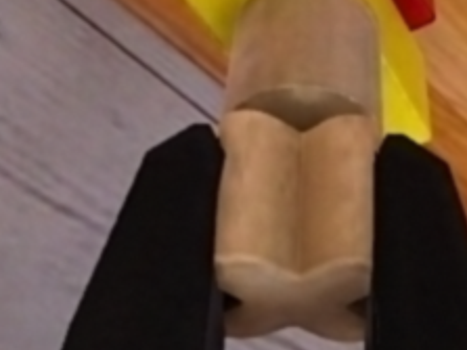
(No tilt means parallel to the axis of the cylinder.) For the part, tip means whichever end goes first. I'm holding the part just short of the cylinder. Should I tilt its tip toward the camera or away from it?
Away from the camera.

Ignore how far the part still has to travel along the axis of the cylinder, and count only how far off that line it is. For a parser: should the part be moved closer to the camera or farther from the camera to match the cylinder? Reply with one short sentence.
It should be moved farther from the camera.

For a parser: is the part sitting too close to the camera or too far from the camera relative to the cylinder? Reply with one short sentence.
It is too close to the camera.
